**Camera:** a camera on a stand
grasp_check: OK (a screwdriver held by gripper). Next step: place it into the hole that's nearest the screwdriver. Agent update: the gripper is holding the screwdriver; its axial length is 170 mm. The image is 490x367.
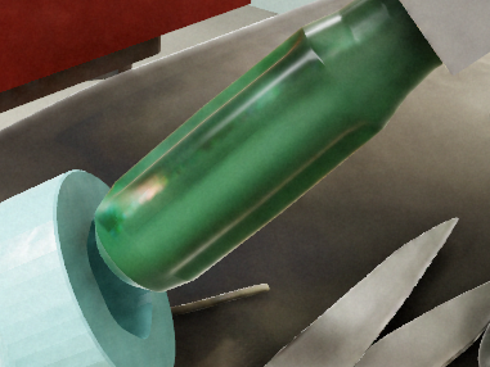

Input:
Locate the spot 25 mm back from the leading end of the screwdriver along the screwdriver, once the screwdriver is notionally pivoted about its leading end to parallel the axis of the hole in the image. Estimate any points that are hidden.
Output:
(217, 219)

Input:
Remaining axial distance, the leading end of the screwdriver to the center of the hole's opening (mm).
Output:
5.3 mm

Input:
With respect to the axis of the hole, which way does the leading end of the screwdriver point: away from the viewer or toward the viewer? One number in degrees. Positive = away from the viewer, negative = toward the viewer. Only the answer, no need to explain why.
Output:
8.2

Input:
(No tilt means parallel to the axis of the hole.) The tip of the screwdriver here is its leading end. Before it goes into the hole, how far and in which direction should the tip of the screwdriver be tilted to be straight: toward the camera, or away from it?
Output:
8.2° toward the camera

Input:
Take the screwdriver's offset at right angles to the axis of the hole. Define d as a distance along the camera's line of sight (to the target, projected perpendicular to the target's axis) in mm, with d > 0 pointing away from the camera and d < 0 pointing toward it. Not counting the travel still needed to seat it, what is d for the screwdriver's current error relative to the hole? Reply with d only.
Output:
-11.6

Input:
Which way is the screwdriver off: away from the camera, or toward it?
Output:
toward

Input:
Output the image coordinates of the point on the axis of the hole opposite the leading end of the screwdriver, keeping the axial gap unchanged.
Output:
(140, 269)

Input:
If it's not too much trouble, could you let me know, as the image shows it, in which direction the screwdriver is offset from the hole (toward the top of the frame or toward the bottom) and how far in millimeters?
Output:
Toward the top of the frame, 4.1 mm

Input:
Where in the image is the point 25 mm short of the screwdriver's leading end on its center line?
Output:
(198, 195)

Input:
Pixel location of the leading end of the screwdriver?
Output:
(117, 260)

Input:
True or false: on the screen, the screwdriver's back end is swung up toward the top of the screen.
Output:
True

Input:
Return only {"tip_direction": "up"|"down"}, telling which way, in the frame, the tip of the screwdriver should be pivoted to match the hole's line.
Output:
{"tip_direction": "up"}

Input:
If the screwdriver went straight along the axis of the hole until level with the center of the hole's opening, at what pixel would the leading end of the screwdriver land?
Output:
(97, 268)

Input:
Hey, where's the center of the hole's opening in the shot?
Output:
(121, 277)

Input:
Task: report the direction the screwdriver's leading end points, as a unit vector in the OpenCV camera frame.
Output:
[-0.72, 0.58, 0.39]
